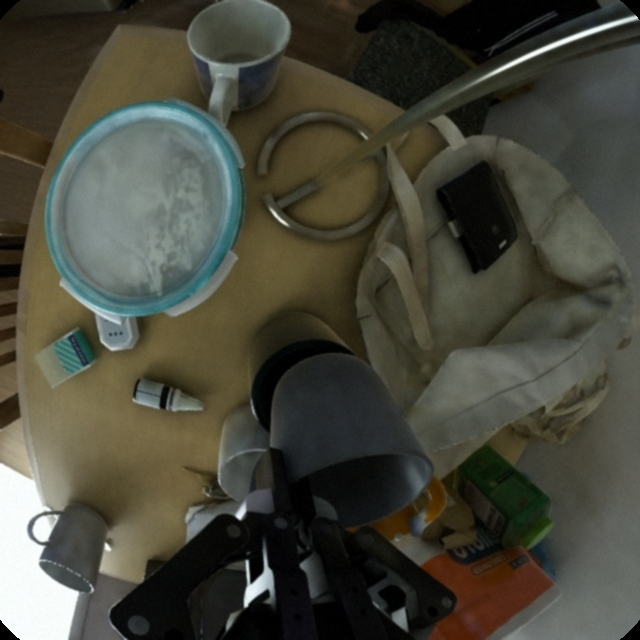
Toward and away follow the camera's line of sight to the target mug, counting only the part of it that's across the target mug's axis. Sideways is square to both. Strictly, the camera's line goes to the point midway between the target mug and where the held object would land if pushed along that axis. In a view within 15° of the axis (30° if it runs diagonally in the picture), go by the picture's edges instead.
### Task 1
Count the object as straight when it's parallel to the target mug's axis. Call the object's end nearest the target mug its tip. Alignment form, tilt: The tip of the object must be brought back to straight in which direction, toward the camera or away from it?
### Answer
The tip must be brought back 11.5° away from the camera.

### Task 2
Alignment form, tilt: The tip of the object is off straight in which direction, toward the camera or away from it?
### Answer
The tip is off straight by 11.5° toward the camera.

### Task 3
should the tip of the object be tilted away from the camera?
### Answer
yes

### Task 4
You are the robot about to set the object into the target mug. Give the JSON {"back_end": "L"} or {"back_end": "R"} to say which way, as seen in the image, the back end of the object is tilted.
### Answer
{"back_end": "L"}

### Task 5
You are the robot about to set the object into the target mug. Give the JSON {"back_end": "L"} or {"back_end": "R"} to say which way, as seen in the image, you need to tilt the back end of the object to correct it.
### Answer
{"back_end": "R"}

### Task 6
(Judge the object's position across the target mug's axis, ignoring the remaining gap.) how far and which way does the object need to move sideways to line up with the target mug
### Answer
11 mm left

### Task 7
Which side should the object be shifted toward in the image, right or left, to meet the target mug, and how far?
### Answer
Left, 11 mm

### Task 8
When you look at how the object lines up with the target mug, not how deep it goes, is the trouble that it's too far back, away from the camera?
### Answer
No
